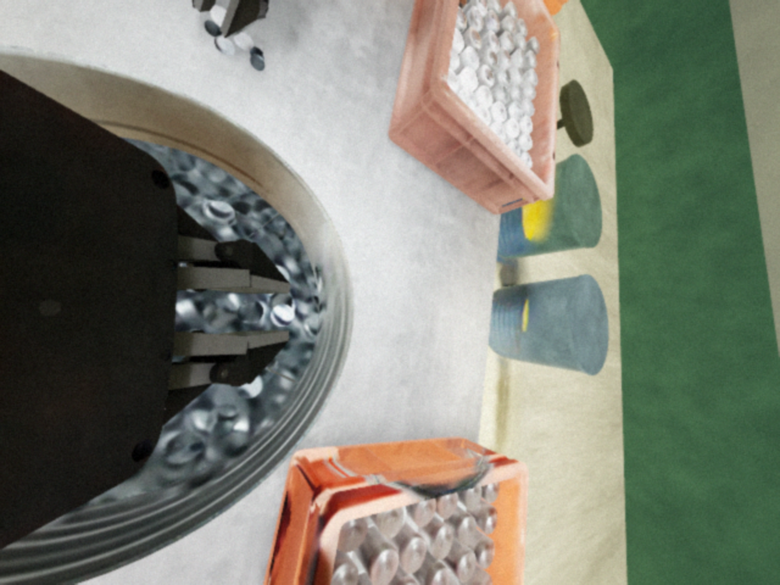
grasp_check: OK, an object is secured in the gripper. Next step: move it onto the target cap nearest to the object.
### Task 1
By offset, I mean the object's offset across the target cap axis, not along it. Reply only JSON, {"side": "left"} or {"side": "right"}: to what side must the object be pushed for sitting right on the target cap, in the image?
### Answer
{"side": "right"}
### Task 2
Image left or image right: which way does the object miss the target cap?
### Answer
Image left
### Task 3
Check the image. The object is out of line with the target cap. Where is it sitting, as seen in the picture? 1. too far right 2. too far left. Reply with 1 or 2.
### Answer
2
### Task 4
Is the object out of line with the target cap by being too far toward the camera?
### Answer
No
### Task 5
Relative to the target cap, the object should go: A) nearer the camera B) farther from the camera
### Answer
A
